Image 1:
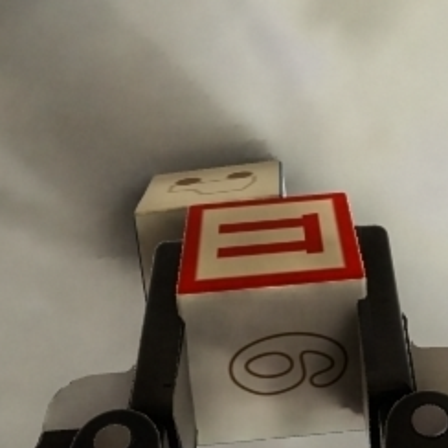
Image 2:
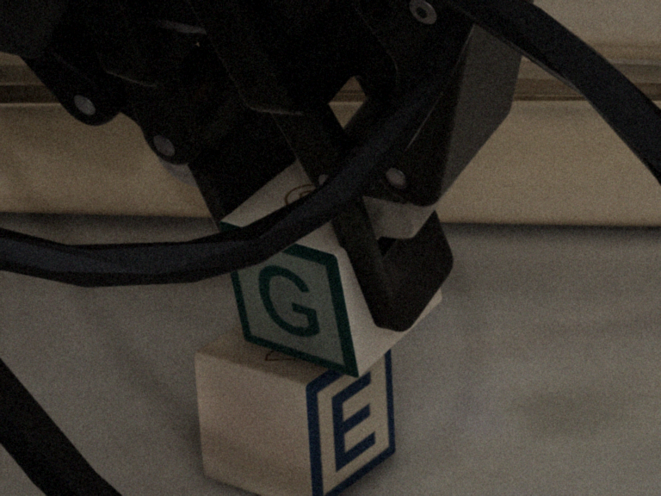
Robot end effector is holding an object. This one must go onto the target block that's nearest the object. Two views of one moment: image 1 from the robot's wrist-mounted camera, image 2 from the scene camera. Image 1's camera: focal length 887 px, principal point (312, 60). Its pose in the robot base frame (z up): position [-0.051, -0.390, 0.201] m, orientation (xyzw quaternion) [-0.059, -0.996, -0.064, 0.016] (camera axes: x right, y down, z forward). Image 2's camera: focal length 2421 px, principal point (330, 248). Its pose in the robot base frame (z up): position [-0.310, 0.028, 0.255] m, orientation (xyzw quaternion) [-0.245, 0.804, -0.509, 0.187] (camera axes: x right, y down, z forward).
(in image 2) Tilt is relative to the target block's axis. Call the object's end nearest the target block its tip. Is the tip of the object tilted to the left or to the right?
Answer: The tip is tilted to the right.

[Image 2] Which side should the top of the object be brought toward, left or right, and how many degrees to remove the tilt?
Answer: Right, 6°

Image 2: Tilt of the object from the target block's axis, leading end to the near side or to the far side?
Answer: far side

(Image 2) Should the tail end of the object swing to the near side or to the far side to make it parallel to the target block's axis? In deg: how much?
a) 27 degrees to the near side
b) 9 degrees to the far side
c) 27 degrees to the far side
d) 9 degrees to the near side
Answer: b

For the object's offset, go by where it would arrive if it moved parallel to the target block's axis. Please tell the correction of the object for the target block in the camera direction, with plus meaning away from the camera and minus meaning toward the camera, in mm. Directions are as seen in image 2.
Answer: +5.0 mm

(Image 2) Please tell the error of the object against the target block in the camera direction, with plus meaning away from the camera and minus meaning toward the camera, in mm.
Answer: -5.0 mm
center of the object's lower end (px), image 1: (273, 266)
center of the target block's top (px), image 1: (216, 276)
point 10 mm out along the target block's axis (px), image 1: (213, 295)
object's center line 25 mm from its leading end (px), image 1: (277, 346)
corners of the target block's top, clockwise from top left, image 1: (130, 212), (282, 193), (300, 338), (151, 356)
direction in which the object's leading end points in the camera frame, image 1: [-0.07, -0.31, 0.95]
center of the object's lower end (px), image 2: (343, 321)
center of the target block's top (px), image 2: (292, 339)
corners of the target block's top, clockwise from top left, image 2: (189, 351), (277, 296), (392, 327), (307, 386)
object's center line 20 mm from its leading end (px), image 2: (328, 241)
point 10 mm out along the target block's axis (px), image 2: (289, 296)
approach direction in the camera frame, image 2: [0.05, 0.91, 0.41]
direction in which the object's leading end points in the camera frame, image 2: [0.16, 0.82, 0.55]
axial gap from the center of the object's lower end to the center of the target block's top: 6.0 mm
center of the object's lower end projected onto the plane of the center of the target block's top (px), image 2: (345, 347)
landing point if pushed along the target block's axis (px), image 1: (273, 255)

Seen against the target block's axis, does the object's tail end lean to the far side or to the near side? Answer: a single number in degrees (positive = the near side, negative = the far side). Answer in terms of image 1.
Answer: -11

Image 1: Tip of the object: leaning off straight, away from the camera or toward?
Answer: Toward
